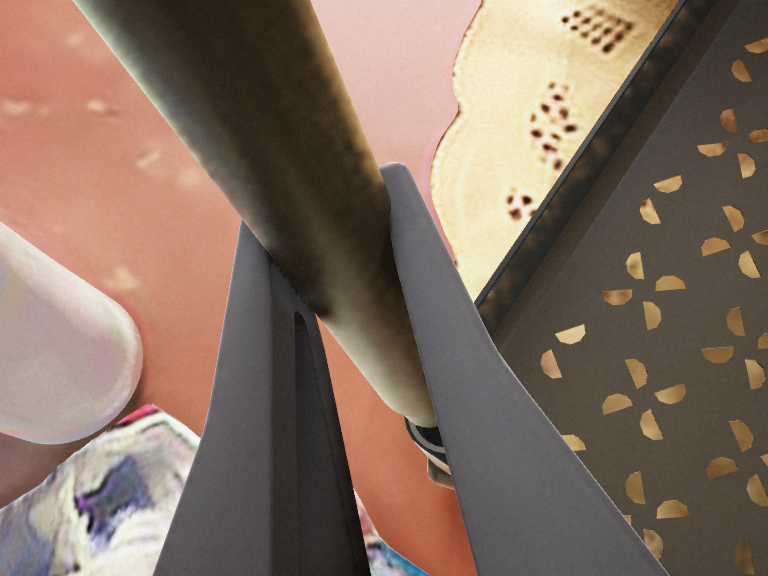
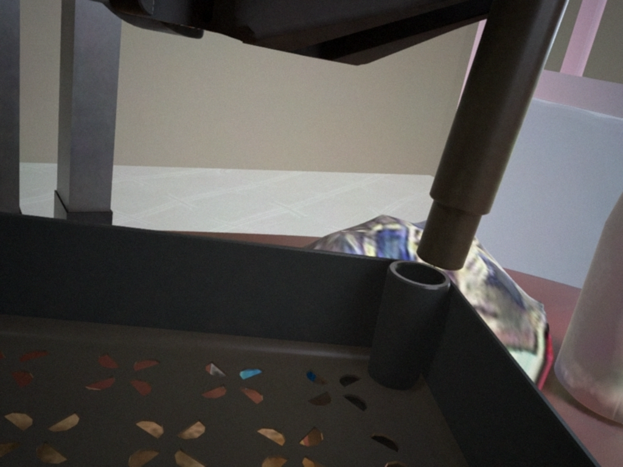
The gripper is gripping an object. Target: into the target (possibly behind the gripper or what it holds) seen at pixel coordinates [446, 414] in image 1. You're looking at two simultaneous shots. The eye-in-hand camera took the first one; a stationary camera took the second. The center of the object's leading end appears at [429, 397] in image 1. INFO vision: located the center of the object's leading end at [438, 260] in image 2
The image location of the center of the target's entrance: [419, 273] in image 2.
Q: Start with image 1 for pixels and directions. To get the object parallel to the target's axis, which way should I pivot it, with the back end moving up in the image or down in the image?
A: down
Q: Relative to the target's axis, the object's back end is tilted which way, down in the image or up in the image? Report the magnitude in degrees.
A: up, 2°
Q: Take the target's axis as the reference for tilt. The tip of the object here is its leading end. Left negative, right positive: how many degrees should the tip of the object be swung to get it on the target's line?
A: -3°
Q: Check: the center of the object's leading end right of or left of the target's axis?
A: left
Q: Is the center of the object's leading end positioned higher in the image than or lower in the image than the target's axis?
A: higher
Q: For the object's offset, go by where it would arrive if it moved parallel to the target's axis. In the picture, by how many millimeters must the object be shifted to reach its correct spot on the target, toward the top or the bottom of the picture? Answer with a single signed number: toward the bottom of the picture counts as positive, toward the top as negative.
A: +2.9 mm
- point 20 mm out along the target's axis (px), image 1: [440, 394]
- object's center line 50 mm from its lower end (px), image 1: [387, 323]
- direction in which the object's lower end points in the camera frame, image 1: [0.19, 0.36, 0.92]
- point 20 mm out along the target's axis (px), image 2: [437, 206]
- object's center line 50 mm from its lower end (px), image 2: [501, 81]
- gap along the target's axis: 4.7 mm
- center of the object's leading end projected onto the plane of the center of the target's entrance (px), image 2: [434, 275]
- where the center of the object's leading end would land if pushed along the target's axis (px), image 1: [431, 401]
